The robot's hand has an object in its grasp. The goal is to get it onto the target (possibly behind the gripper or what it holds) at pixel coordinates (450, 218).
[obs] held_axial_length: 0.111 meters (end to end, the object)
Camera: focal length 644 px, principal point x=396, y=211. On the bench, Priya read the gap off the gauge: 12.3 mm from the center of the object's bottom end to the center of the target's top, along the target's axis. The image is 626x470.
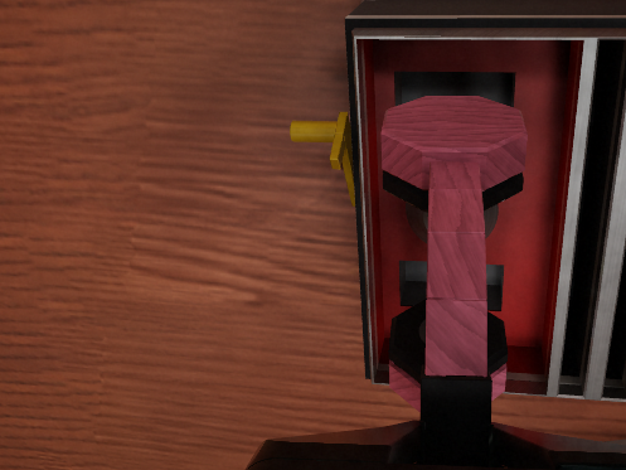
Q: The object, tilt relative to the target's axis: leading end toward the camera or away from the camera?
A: Toward
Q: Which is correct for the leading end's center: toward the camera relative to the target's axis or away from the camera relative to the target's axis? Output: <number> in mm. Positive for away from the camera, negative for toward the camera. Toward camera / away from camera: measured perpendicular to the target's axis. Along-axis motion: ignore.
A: -1.7
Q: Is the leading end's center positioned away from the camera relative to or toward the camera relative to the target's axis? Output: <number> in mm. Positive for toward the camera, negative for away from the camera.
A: 1.7
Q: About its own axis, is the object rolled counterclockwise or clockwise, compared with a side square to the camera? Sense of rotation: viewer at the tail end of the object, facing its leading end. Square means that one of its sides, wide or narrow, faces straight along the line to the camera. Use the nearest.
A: Clockwise
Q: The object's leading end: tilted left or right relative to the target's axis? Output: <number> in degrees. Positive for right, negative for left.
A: -4
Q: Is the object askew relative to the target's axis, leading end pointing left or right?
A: Left
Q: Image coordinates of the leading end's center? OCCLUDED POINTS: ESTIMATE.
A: x=449, y=229
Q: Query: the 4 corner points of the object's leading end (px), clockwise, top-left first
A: x=421, y=94, x=483, y=94, x=471, y=337, x=421, y=336
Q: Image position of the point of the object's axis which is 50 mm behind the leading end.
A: x=450, y=312
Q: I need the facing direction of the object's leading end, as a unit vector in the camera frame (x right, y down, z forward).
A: [0.06, -0.51, 0.86]
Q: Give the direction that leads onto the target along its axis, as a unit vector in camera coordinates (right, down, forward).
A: [0.13, -0.45, 0.89]
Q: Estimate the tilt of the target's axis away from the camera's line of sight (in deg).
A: 27°
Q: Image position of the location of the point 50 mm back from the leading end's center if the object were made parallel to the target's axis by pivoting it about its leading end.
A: x=439, y=303
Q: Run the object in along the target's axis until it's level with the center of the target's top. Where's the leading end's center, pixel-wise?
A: x=450, y=214
